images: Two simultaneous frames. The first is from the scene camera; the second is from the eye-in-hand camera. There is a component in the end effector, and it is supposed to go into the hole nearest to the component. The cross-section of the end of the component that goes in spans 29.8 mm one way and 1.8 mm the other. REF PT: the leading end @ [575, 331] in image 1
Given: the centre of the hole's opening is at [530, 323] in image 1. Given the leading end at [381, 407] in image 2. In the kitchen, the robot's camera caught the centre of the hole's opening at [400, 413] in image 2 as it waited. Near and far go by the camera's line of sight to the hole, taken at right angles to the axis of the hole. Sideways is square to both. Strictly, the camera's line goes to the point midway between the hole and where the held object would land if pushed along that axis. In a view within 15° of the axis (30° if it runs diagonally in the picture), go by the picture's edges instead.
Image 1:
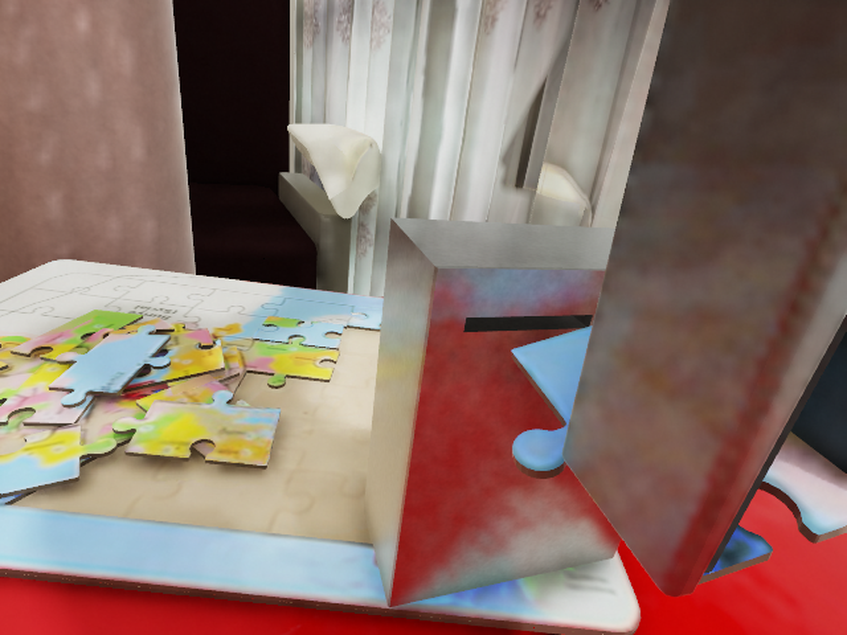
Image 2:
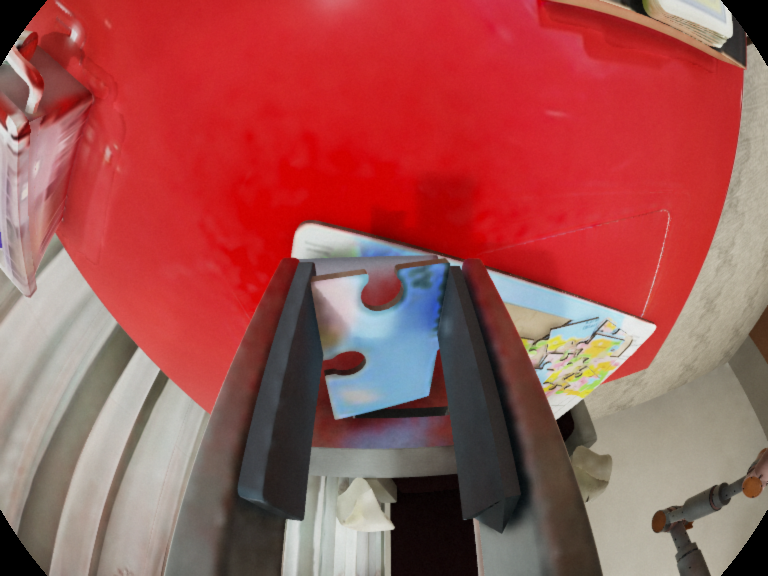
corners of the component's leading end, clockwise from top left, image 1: [510, 345], [639, 311], [638, 318], [510, 352]
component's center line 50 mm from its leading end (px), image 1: [787, 549]
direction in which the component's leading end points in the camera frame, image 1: [-0.23, -0.49, 0.84]
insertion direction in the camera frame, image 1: [-0.29, -0.44, 0.85]
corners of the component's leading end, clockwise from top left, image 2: [333, 414], [424, 394], [426, 398], [334, 419]
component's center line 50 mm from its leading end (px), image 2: [385, 268]
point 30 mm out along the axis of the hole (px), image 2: [402, 360]
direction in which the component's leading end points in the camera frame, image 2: [-0.02, 0.80, 0.60]
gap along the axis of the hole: 7.4 mm
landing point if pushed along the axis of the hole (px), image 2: [381, 417]
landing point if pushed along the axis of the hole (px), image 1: [556, 316]

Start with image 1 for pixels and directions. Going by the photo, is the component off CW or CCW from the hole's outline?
It's off 16° CCW.

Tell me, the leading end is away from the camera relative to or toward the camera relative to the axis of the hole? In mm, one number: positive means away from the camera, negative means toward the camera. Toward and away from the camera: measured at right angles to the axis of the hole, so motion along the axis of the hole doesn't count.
4.1

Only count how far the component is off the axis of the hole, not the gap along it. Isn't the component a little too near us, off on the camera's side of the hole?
No

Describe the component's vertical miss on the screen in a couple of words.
Too far up

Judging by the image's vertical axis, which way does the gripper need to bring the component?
Down

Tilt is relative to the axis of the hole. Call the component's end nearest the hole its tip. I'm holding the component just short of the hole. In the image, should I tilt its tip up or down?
Down

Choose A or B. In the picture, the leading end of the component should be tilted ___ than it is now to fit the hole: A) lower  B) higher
A

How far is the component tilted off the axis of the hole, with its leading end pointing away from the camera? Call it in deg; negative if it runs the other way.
0

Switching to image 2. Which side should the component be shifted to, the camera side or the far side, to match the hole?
The far side, 1.6 mm.

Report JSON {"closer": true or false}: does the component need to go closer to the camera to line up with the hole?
{"closer": false}

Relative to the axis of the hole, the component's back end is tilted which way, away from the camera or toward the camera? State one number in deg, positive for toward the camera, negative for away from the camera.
-4
